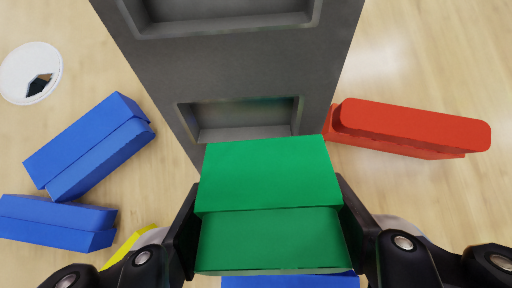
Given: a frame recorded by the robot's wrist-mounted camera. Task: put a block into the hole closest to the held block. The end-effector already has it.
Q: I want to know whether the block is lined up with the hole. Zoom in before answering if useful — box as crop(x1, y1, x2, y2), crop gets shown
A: crop(150, 10, 420, 280)
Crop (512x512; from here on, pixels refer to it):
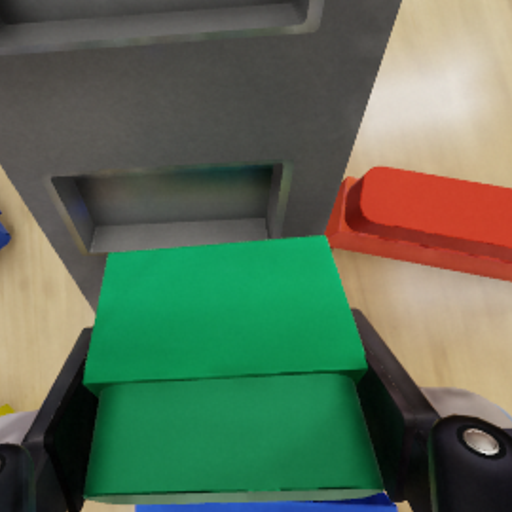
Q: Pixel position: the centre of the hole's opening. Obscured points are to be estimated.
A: [172, 214]
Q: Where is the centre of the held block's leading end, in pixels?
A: [218, 275]
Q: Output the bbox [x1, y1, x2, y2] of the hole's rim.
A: [49, 163, 284, 253]
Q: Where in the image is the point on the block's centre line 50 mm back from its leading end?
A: [228, 454]
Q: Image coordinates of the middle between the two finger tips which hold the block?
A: [221, 338]
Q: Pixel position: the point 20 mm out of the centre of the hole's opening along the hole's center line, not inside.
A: [170, 263]
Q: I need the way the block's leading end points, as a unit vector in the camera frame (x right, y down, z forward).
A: [-0.01, -0.78, 0.63]
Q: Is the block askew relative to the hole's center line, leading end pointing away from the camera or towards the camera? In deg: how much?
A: away, 1°
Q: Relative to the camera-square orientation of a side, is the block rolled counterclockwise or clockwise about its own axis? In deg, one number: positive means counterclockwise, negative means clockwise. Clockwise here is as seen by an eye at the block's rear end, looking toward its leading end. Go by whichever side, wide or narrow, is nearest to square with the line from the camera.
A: 2
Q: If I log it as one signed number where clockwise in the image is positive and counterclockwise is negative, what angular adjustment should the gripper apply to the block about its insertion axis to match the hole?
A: 3°
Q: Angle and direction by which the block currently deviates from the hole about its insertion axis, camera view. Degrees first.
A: 3° counterclockwise
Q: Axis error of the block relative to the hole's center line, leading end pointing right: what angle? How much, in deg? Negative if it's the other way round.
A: 0
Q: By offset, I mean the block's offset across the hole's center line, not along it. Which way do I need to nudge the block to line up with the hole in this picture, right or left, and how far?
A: Left, 15 mm
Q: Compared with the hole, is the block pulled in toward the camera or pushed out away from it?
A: Pushed out
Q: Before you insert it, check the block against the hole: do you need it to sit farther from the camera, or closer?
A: Closer
